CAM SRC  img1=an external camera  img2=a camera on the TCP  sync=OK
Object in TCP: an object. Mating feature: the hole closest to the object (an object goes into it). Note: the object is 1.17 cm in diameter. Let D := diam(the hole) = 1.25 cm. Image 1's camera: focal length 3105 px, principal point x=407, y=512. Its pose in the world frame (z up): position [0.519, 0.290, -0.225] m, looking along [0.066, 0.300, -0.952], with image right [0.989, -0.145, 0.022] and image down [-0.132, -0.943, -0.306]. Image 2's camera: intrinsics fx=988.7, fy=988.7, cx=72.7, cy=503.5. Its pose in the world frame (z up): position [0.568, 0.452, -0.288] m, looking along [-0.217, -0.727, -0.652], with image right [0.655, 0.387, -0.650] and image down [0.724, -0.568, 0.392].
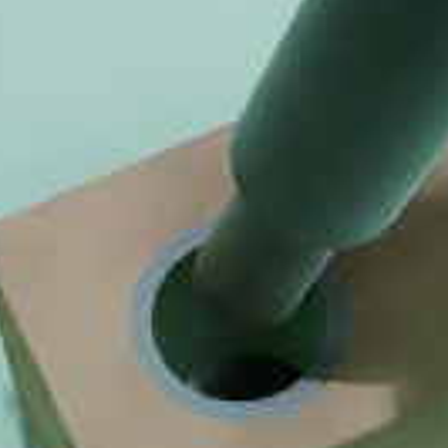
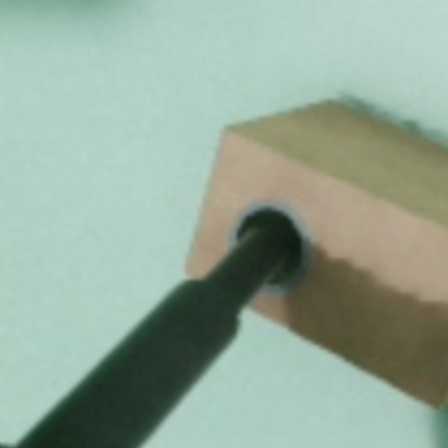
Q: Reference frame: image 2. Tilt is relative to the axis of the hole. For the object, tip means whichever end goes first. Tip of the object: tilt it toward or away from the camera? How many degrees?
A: Toward, 2.4°
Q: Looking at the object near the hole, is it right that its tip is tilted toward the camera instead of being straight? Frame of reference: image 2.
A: No
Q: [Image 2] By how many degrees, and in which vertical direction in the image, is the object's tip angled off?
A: 13.4° up
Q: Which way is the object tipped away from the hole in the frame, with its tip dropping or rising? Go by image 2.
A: rising
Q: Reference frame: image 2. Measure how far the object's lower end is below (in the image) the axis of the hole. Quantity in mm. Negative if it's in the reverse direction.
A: 0
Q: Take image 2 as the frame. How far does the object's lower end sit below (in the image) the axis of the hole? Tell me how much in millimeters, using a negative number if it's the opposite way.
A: 0
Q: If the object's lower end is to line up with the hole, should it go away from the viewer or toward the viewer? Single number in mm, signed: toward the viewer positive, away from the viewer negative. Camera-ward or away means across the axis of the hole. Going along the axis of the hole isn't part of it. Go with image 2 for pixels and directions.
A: -2
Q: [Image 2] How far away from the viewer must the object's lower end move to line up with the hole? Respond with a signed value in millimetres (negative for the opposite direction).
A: 2
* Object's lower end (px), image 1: x=245, y=281
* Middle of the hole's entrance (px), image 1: x=239, y=318
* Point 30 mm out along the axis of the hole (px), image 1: x=225, y=140
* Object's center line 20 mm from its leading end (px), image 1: x=309, y=180
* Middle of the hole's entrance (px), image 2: x=268, y=247
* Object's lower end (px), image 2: x=265, y=247
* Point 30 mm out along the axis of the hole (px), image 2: x=160, y=293
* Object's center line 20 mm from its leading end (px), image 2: x=212, y=305
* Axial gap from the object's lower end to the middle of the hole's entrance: 3 mm
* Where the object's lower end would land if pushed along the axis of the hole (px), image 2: x=276, y=243
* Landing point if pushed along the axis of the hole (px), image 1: x=247, y=298
